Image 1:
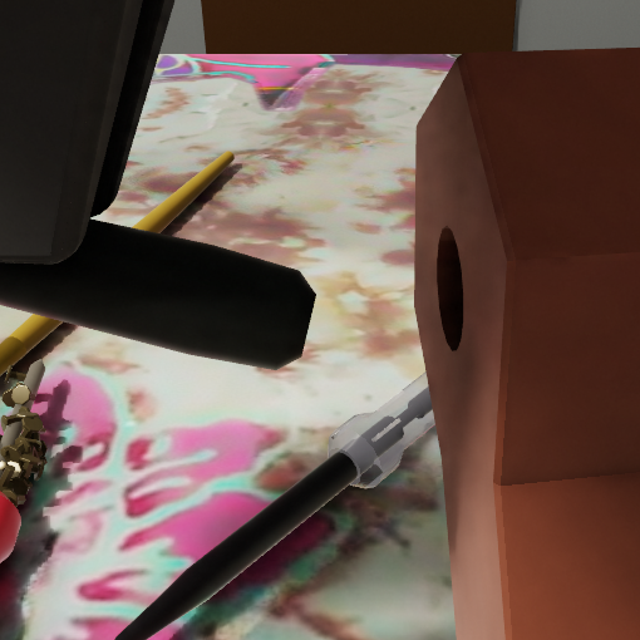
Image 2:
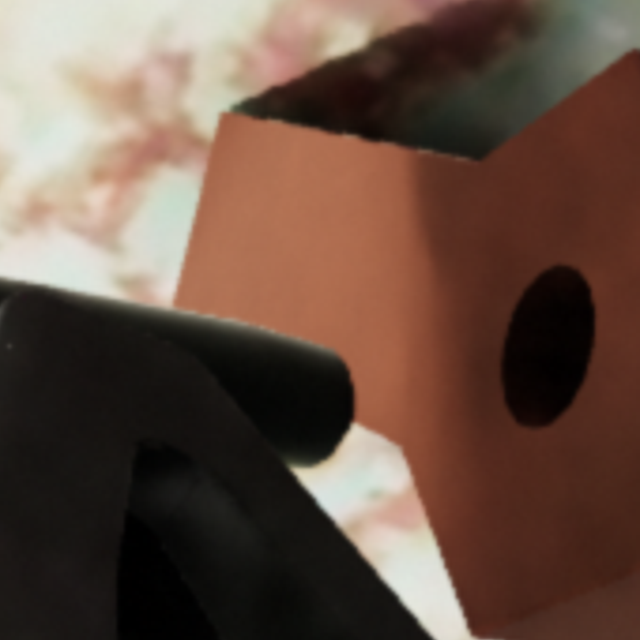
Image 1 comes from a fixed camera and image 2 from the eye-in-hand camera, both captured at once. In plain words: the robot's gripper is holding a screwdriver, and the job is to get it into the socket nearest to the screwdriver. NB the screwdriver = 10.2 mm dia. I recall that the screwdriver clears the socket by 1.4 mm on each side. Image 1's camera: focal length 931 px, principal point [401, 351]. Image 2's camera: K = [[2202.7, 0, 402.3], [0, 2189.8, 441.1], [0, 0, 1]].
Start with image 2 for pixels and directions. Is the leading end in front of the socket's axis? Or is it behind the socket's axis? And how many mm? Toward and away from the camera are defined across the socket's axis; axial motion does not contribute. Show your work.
Image 2: leading end at [327, 410], socket at [546, 346]
Image 1: leading end at [309, 326], socket at [449, 288]
Let g be the gap along the axis, d the offset away from image 2's camera, and s the offset downward in image 2
s ≈ 8.4 mm
In image 2 it looks 15.1 mm out along the axis: 0.85 g + 0.52 d - 0.01 s = 15.1
In image 1 it looks 2.5 mm across the axis (down is positive): 0.98 d - 0.18 s = 2.5
Solving: g = 15.4 mm, d = 4.1 mm
Final answer: Behind, 4.1 mm
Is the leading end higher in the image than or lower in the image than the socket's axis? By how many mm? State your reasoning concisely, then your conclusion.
Leading end at [327, 410], socket at [546, 346]
Gap along the axis ≈ 15.3 mm
Pushed straight in, it lands at [497, 444]
Its miss has a component of 106.1 px toward the bottom of the picture
Scale that way ≈ 12.69 px/mm
Offset = 106.1 / 12.69 = 8.4 mm
Final answer: Lower, 8.4 mm
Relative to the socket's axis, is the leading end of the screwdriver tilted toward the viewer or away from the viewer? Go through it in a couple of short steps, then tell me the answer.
If it were straight, the screwdriver would be seen about 64° from end-on
It's seen about 46° from end-on
Its back end leans 64 - 46 = 18° toward the viewer, so its leading end points away from the viewer
Final answer: Away
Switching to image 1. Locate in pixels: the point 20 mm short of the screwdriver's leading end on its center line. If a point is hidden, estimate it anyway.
[93, 274]
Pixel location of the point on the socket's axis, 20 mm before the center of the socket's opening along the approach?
[256, 302]
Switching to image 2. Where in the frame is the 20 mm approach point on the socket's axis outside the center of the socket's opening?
[319, 294]
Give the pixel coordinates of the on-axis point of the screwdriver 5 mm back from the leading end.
[280, 401]
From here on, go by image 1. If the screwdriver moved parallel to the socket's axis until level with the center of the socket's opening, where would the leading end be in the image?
[470, 314]
